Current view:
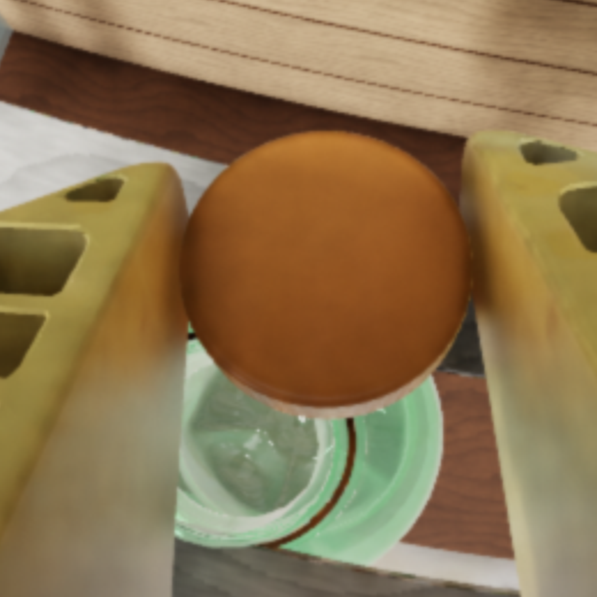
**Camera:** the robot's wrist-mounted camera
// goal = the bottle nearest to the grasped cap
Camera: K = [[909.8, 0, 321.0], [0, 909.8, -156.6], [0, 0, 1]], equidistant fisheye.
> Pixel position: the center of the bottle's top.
[219, 442]
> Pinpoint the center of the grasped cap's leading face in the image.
[327, 287]
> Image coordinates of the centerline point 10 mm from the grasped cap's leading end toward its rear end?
[325, 267]
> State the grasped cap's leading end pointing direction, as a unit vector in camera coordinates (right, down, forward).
[0.03, 0.64, 0.77]
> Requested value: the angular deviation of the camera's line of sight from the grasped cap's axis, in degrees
12
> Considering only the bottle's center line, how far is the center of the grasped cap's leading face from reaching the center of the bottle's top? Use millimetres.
Hard to tell when looking along the axis: about 0 to 11 mm. A side view would help.
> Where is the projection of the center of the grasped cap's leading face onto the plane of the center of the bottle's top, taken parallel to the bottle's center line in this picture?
[328, 291]
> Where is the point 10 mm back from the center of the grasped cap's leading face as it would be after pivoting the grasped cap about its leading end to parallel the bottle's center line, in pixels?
[325, 275]
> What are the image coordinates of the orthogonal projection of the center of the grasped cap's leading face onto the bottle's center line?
[215, 443]
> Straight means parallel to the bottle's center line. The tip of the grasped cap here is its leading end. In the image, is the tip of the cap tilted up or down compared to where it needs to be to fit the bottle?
down
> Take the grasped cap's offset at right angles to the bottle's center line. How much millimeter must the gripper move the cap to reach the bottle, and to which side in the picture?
12 mm to the left
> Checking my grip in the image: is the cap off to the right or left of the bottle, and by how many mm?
Right, 12 mm
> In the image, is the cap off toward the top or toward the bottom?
Top
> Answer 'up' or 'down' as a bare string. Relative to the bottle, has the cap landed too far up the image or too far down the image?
up
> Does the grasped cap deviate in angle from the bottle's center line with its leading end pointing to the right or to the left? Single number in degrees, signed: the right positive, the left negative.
0
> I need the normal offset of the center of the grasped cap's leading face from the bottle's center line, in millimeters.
22
